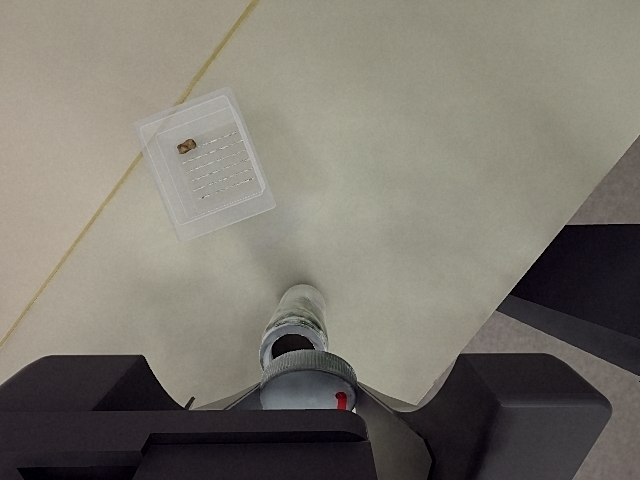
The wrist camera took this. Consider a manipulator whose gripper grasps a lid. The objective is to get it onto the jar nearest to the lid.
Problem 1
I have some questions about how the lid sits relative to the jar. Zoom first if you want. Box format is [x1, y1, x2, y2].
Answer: [210, 270, 420, 480]
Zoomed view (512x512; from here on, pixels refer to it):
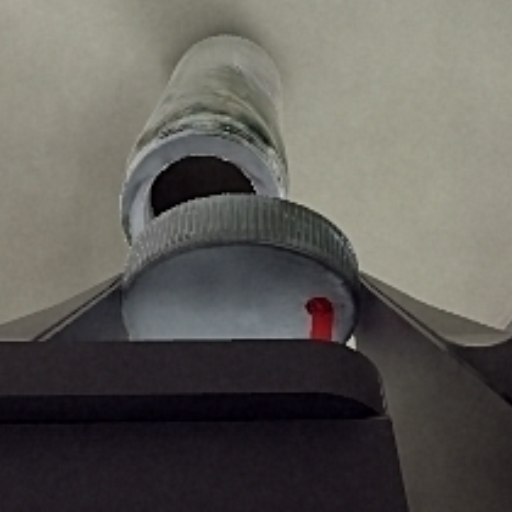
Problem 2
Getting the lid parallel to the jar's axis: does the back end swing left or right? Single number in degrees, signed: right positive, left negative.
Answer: -3.1
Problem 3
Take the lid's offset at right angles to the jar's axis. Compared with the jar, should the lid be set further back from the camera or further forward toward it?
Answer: Further back
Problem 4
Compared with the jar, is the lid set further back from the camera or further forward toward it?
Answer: Further forward
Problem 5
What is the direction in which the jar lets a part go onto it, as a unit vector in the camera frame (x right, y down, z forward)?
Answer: [-0.01, -0.04, 1.00]
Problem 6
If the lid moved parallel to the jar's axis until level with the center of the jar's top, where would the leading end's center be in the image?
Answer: (246, 208)
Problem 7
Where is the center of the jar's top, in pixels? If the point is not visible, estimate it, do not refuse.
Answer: (202, 213)
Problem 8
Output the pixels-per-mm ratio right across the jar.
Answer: 3.7
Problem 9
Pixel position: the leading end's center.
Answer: (242, 270)
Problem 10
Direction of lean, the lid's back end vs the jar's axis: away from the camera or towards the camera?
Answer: Away
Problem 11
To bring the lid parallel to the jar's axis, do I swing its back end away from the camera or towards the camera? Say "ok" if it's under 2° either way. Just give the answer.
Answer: Towards
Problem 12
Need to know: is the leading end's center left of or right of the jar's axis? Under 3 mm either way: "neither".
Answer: Right
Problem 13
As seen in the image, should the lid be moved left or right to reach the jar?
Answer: Left
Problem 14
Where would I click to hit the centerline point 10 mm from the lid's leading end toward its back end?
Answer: (240, 314)
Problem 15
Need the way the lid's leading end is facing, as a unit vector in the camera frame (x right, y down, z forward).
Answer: [0.00, -0.46, 0.89]
